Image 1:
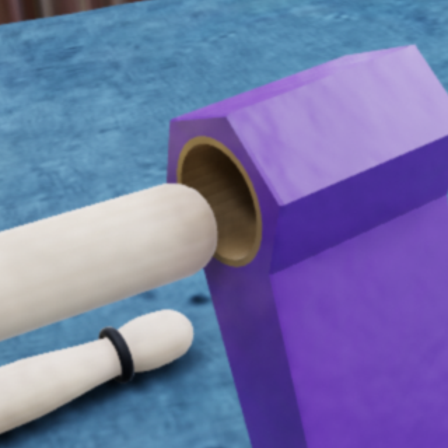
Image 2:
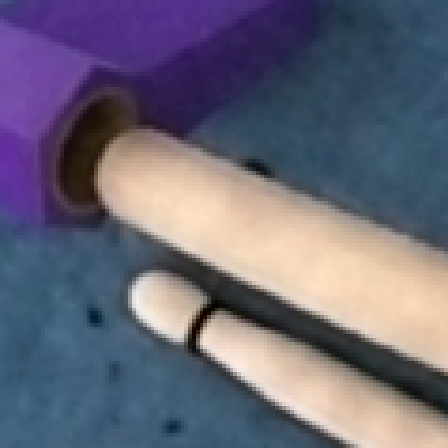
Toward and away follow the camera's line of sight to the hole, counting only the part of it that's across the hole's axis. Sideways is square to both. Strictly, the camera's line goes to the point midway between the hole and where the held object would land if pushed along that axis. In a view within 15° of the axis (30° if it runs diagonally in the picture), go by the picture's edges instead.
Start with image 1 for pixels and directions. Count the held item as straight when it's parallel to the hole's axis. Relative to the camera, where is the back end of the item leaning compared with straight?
Toward the camera
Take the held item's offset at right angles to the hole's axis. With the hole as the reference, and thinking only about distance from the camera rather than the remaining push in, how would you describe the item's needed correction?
Closer to the camera
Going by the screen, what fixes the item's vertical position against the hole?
Bring it higher
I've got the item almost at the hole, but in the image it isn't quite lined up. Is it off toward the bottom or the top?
bottom
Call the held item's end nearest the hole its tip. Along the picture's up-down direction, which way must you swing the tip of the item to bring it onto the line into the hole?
Upward
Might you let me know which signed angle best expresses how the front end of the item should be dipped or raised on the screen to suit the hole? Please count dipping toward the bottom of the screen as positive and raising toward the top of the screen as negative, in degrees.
-5°
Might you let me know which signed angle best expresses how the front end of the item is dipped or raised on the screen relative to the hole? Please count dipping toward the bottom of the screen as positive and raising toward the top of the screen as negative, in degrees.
+5°
